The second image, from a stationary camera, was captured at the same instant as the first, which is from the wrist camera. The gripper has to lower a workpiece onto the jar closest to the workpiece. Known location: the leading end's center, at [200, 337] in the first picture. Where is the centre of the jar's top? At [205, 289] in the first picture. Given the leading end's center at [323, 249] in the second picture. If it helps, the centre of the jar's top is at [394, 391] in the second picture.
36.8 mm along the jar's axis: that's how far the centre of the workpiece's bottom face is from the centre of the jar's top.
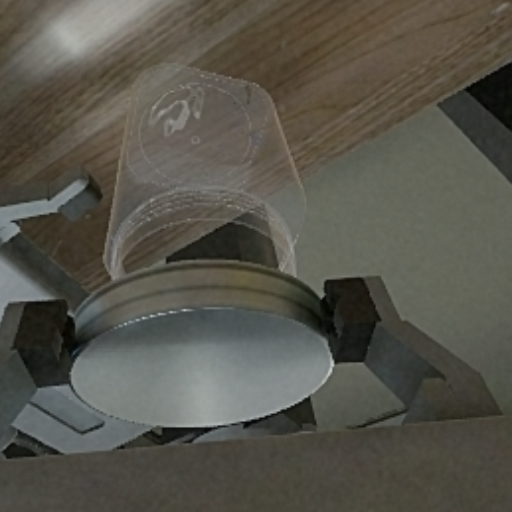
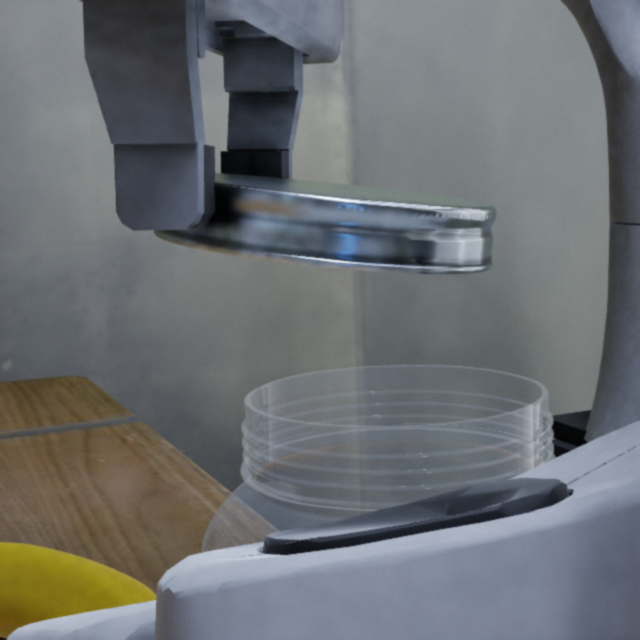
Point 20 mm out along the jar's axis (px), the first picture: [208, 328]
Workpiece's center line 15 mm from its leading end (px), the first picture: [202, 380]

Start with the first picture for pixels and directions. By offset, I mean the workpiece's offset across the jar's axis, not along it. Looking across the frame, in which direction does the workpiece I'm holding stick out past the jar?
To the left.

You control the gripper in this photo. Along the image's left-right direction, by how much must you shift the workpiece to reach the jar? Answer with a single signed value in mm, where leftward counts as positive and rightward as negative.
-2.9 mm
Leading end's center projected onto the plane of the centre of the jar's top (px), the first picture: [196, 261]
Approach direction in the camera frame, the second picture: [0.04, 0.99, 0.14]

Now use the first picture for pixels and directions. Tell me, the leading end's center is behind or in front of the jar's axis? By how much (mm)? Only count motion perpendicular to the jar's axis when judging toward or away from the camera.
In front, 16.5 mm

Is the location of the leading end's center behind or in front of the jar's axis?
In front
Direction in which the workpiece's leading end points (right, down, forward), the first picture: [-0.07, -0.75, 0.66]
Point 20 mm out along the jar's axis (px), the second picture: [392, 313]

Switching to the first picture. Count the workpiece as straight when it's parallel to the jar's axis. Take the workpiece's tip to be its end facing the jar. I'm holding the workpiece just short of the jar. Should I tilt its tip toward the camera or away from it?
Away from the camera.

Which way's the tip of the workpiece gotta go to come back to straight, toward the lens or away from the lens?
Away
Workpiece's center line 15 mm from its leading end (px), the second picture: [329, 188]
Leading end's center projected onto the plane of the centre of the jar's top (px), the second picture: [328, 394]

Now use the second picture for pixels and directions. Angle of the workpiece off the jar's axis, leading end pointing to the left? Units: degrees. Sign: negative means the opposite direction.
8.0
